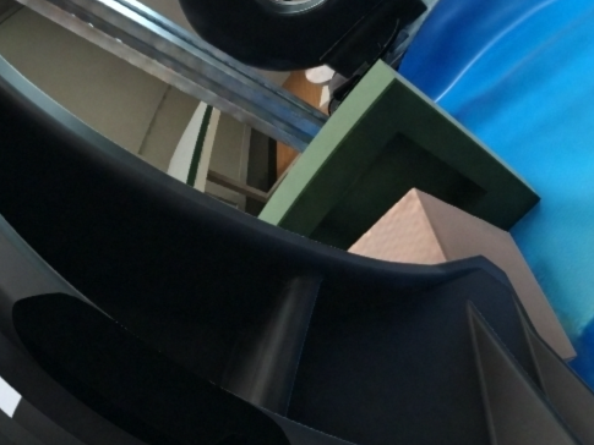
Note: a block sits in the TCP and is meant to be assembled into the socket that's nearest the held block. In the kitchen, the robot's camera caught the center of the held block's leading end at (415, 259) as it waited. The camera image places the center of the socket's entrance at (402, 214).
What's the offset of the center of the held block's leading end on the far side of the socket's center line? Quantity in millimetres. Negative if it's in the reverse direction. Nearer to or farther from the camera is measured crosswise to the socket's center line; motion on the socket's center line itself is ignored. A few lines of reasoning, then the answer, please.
Leading end at (415, 259), socket at (402, 214)
Gap along the axis ≈ 23.1 mm
Pushed straight in, it lands at (395, 218)
Its miss has a component of 0.7 px away from the camera
Scale that way ≈ 1.55 px/mm
Offset = 0.7 / 1.55 = 0.5 mm
=> 0.5

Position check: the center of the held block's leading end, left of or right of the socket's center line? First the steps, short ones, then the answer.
Leading end at (415, 259), socket at (402, 214)
Gap along the axis ≈ 23.1 mm
Pushed straight in, it lands at (395, 218)
Its miss has a component of 7.9 px left
Scale that way ≈ 2.34 px/mm
Offset = 7.9 / 2.34 = 3.4 mm
=> left

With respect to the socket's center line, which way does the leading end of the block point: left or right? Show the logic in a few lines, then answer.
Leading end at (415, 259)
10 mm back along its center line: (423, 280)
If it were straight, that would be at (425, 278)
The difference has a component of 2.1 px left
At about 2.68 px/mm, that's 2.1 / 2.68 = 0.8 mm
Its rear end leans asin(0.8 / 10) = 5° that way, so its leading end points right
=> right

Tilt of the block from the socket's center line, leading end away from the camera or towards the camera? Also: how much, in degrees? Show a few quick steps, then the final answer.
If it were straight, the block would be seen about 56° from end-on
It's seen about 61° from end-on
Its rear end leans 61 - 56 = 5° away from the camera, so its leading end points towards the camera
=> towards, 5°

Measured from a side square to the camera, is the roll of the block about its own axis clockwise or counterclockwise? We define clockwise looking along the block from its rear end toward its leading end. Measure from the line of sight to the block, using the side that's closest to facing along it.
counterclockwise

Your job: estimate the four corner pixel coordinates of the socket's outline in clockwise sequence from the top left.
(397, 130), (488, 192), (406, 271), (305, 240)

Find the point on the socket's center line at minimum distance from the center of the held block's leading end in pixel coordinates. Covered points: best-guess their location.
(422, 254)
